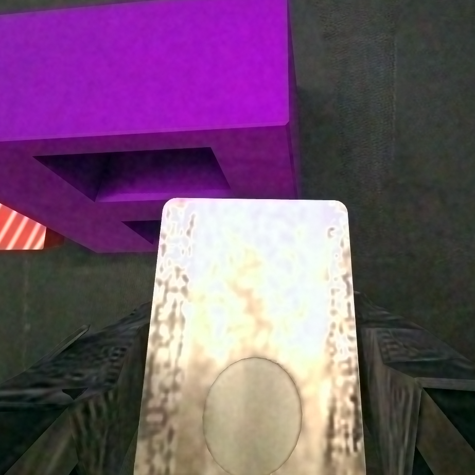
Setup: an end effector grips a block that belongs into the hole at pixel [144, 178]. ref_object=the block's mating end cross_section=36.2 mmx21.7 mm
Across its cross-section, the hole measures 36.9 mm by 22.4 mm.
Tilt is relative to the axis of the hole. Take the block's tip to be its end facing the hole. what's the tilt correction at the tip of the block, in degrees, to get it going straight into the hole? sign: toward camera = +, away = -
-15°
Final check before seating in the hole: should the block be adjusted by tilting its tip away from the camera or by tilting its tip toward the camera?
It should be adjusted by tilting its tip 15° away from the camera.
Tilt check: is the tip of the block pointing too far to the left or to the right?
left
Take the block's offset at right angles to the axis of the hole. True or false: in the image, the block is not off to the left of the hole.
True
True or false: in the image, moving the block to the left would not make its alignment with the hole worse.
True
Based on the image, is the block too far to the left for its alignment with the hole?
No
